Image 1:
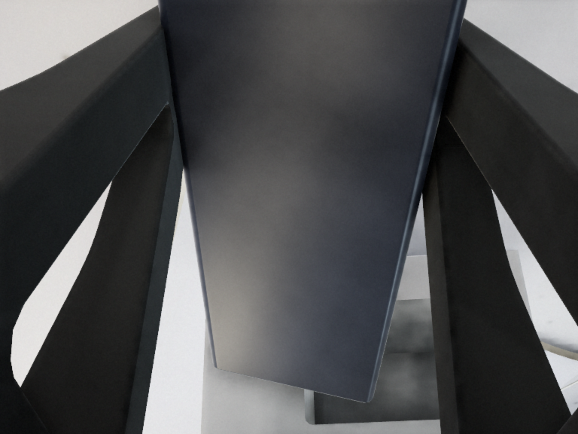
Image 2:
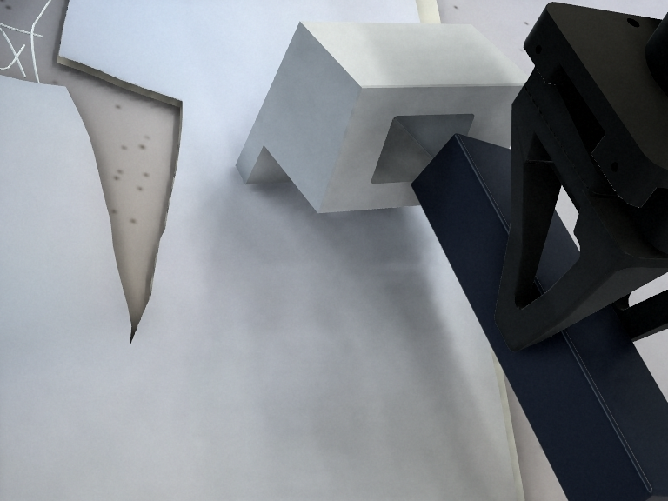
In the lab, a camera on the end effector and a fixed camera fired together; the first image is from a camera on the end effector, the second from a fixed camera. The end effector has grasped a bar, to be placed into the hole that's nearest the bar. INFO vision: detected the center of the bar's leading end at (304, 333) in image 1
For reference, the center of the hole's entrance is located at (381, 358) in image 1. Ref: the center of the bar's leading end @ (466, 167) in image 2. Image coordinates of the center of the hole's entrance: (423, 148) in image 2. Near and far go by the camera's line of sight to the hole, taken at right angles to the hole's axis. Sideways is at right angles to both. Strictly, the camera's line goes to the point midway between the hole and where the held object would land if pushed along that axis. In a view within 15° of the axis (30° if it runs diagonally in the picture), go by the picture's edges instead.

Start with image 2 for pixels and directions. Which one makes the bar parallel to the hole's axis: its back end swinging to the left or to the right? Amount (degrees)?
Right, 12 deg

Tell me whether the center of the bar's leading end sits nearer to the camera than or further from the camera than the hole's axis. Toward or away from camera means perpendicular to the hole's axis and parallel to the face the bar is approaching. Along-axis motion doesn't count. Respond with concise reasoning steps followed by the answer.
Image 2: leading end at (466, 167), hole at (423, 148)
Image 1: leading end at (304, 333), hole at (381, 358)
Let g be the gap along the axis, d the offset away from image 2's camera, and s the offset to the right in image 2
s ≈ 6.3 mm
In image 2 it looks 15.2 mm out along the axis: 0.76 g + 0.66 d - 0.01 s = 15.2
In image 1 it looks -17.2 mm across the axis (right is positive): -0.88 d - 0.47 s = -17.2
Solving: g = 6.0 mm, d = 16.2 mm
Answer: Further

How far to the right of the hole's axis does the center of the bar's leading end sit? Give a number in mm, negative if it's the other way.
6.3

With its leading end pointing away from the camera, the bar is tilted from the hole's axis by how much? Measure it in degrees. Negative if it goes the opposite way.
-1

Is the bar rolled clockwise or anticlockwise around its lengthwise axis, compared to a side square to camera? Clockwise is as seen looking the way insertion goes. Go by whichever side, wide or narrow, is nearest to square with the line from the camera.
Anticlockwise

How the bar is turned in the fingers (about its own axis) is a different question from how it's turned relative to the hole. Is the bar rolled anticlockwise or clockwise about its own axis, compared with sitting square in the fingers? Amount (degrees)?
Clockwise, 11 deg

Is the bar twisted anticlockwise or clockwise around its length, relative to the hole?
Clockwise

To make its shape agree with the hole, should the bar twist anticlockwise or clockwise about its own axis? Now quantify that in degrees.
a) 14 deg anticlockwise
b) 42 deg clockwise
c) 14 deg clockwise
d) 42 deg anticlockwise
a
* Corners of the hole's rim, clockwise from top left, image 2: (393, 115), (475, 113), (450, 179), (369, 184)
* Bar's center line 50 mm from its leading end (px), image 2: (524, 274)
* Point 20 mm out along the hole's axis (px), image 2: (453, 181)
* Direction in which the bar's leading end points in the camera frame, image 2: [-0.32, -0.74, 0.59]
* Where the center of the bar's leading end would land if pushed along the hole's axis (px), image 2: (456, 157)
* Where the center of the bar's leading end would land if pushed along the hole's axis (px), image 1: (306, 342)

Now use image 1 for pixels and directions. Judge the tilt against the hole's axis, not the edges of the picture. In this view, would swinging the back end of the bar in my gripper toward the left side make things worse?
No

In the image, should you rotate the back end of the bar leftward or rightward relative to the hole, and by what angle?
Leftward, 6°
